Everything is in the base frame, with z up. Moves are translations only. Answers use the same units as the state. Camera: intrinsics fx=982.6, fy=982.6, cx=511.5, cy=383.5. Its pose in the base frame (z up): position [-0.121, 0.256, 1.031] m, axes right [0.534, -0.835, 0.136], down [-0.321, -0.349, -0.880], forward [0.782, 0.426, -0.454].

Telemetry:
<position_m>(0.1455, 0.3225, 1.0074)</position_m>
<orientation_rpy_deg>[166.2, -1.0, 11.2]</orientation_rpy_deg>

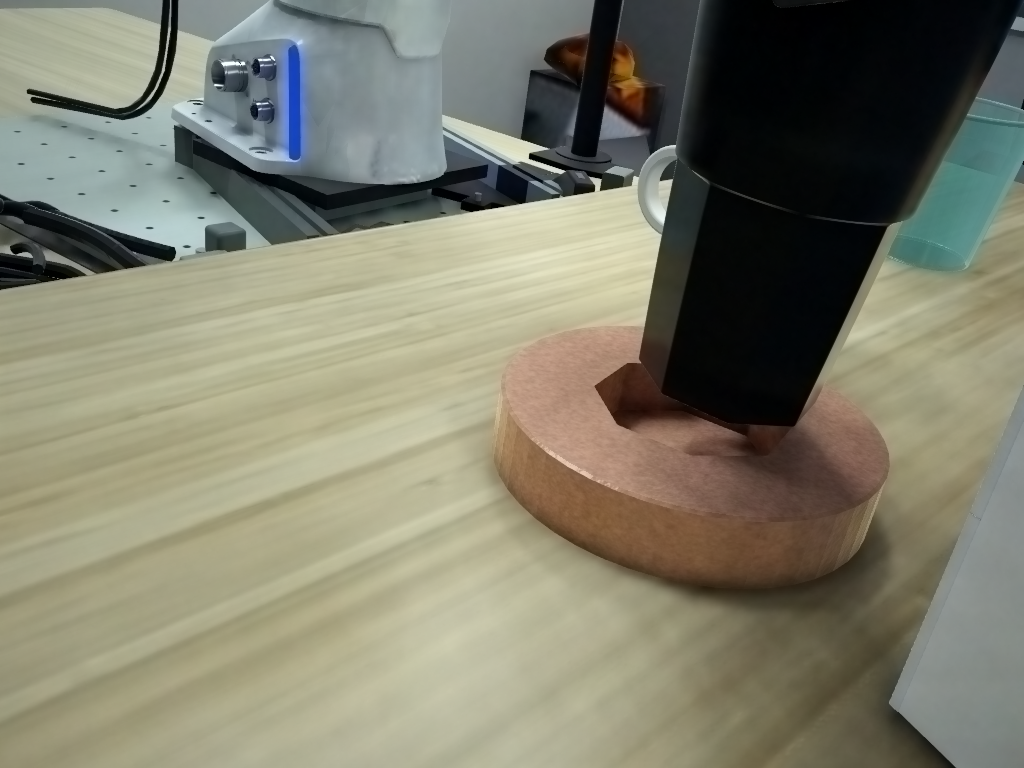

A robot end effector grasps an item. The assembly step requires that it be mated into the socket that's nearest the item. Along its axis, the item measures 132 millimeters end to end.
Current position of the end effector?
(0.1455, 0.3225, 1.0074)
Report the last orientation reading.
[166.2, -1.0, 11.2]
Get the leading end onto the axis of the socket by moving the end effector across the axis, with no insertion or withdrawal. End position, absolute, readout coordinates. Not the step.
(0.1425, 0.3297, 1.0074)
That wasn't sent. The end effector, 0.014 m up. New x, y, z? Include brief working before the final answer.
Now at (0.1455, 0.3225, 1.0074)
Move by (0.0000, 0.0000, 0.0140)
x: 0.1455 + 0.0000 = 0.1455
y: 0.3225 + 0.0000 = 0.3225
z: 1.0074 + 0.0140 = 1.0214
=> (0.1455, 0.3225, 1.0214)
